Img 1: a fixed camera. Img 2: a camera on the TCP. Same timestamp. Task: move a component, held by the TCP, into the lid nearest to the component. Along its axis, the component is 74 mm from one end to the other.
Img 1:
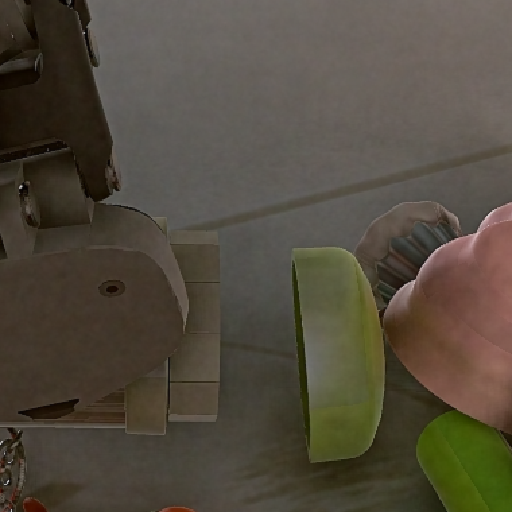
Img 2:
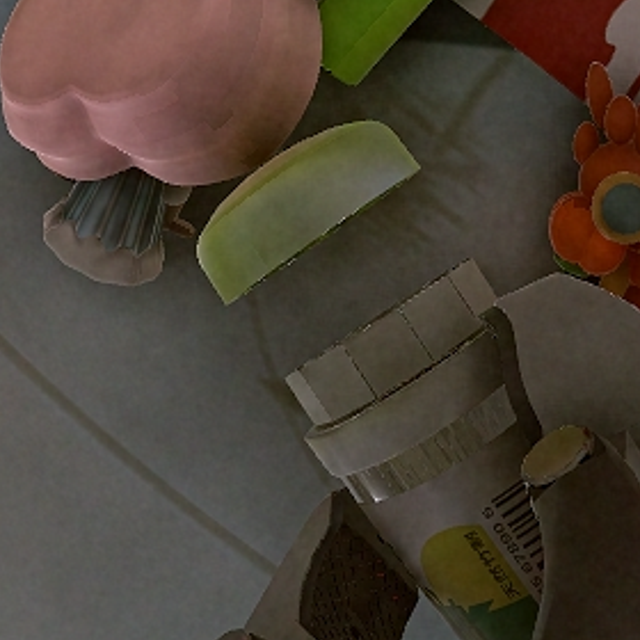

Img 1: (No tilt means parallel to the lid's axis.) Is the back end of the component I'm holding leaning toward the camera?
Yes.
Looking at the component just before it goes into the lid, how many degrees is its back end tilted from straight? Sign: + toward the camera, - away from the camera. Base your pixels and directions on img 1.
+3°
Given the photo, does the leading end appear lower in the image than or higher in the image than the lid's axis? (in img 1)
Higher
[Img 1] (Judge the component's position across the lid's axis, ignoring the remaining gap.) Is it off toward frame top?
Yes
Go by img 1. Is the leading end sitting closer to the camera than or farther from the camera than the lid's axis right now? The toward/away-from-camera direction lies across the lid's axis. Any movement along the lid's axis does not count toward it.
Closer
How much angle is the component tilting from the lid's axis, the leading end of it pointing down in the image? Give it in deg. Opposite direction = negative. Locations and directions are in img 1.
+5
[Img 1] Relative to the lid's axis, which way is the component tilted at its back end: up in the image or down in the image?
Up
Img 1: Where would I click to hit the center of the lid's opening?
(301,355)
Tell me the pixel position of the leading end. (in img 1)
(216,326)
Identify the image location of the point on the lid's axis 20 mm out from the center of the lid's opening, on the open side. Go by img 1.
(202,363)
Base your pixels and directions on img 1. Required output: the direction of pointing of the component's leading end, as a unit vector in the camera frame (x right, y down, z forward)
[1.00, 0.01, 0.00]
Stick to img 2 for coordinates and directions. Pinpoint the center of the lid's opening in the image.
(323,236)
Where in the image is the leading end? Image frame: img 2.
(378,317)
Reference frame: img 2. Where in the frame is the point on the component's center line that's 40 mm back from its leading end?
(507,509)
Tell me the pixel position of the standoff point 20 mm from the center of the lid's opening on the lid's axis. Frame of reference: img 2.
(386,326)
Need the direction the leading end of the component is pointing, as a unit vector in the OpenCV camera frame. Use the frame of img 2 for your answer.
[-0.55, -0.84, 0.04]
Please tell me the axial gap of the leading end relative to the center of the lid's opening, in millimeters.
16.4 mm
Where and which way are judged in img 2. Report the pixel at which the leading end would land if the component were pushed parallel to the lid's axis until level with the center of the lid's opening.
(321,236)
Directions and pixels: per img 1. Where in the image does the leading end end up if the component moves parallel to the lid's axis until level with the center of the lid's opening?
(300,319)
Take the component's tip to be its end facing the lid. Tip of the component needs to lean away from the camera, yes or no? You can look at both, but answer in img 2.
No
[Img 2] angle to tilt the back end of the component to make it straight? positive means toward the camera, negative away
-5°
